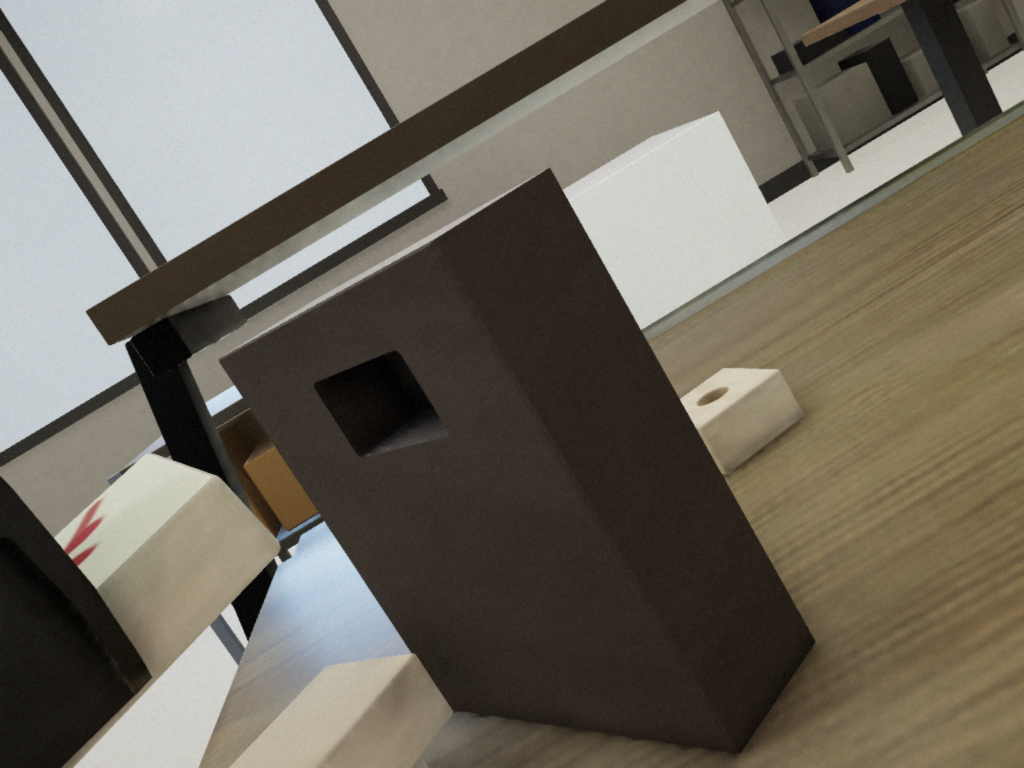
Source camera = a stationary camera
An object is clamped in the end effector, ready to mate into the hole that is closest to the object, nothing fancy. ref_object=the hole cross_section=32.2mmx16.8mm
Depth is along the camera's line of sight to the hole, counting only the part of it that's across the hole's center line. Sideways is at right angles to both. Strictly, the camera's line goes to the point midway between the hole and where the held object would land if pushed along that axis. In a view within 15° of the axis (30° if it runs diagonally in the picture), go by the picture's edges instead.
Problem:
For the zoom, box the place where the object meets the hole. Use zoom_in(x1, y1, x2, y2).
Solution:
zoom_in(50, 120, 630, 700)
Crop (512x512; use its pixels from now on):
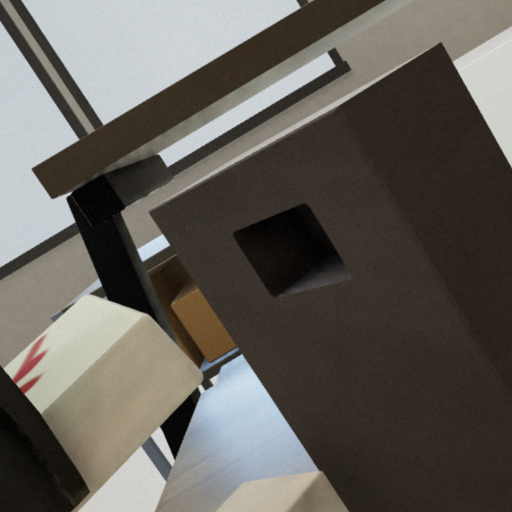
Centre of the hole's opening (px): [288, 254]
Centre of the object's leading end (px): [146, 329]
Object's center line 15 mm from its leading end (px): [79, 396]
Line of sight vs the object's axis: 79°
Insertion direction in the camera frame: [0.63, -0.51, 0.59]
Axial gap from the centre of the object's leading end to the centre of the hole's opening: 34.4 mm
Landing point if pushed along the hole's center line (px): [289, 227]
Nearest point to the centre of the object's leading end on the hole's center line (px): [150, 356]
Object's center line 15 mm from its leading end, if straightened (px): [70, 383]
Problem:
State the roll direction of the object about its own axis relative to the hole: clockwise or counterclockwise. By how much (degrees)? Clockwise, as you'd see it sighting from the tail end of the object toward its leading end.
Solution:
Clockwise, 11°
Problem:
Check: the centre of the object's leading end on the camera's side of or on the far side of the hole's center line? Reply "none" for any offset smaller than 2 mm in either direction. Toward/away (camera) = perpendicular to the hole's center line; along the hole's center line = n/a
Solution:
Camera's side
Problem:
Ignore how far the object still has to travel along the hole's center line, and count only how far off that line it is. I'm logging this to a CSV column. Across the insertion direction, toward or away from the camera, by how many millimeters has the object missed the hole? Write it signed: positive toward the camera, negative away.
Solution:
6.6
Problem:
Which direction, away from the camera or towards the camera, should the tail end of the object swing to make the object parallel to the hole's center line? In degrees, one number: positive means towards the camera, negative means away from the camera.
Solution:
8
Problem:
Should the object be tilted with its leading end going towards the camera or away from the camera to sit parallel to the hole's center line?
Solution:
Away
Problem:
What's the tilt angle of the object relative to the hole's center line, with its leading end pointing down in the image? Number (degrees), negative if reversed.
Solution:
-10
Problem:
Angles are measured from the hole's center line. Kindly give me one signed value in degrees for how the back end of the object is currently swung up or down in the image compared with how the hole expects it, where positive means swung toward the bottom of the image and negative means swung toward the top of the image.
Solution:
+10°
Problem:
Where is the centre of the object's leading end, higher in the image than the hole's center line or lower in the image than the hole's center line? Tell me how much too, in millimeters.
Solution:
Higher, 4.1 mm
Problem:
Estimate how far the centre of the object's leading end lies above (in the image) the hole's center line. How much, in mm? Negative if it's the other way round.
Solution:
4.1
